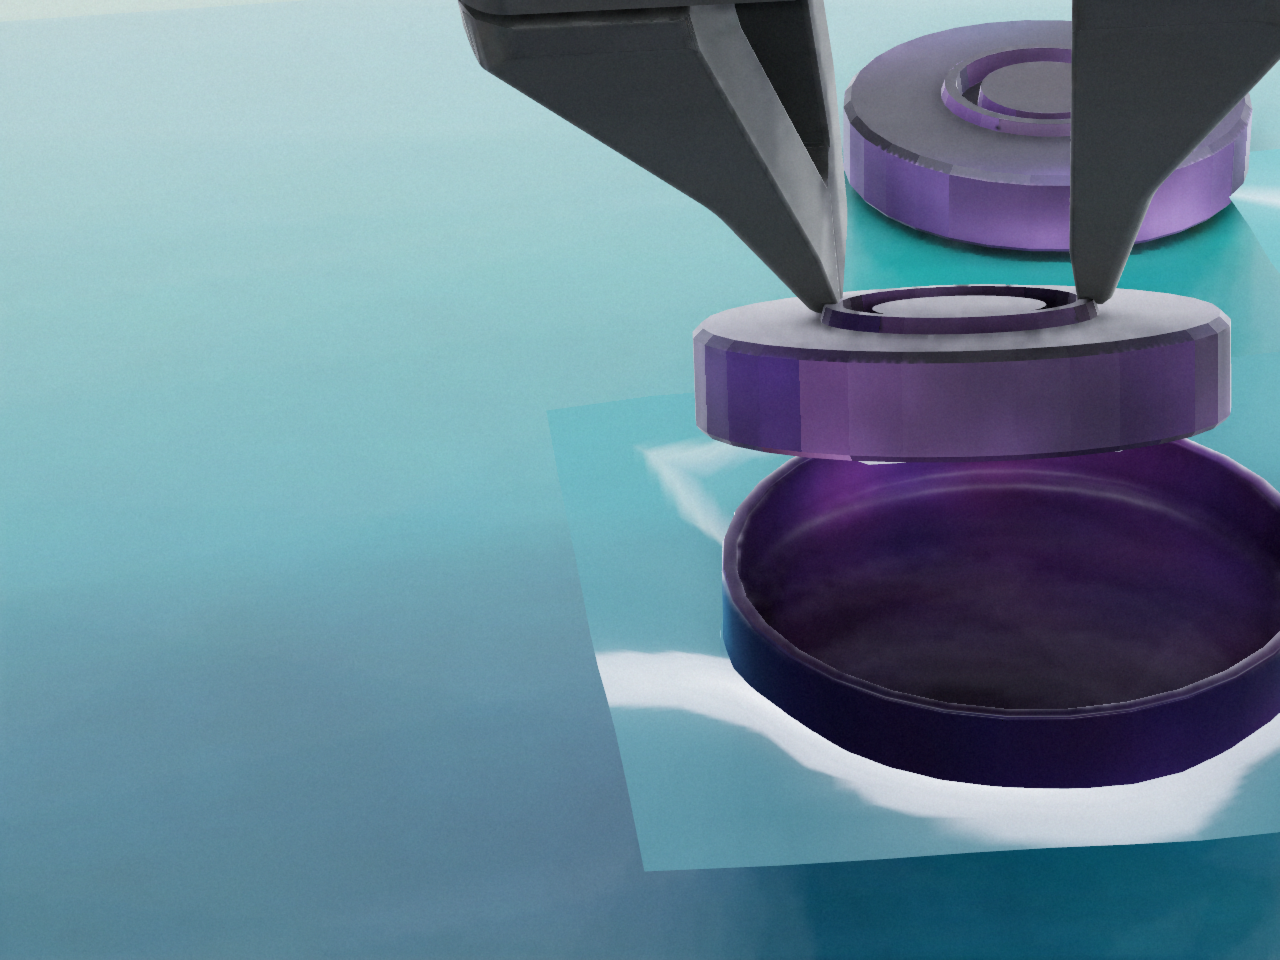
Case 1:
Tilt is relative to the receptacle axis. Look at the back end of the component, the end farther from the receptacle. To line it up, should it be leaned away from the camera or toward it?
Toward it
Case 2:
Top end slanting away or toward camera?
away
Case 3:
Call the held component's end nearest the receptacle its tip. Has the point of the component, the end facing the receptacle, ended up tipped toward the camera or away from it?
Toward the camera
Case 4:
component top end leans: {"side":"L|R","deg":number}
{"side":"L","deg":3}
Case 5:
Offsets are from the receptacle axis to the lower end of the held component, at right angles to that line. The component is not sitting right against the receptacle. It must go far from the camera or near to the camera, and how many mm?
Near to the camera, by 4.1 mm.
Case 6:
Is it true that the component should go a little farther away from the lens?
No
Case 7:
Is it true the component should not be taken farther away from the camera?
Yes
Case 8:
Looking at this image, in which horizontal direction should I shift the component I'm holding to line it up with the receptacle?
To the right.
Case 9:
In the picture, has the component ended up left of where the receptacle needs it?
Yes
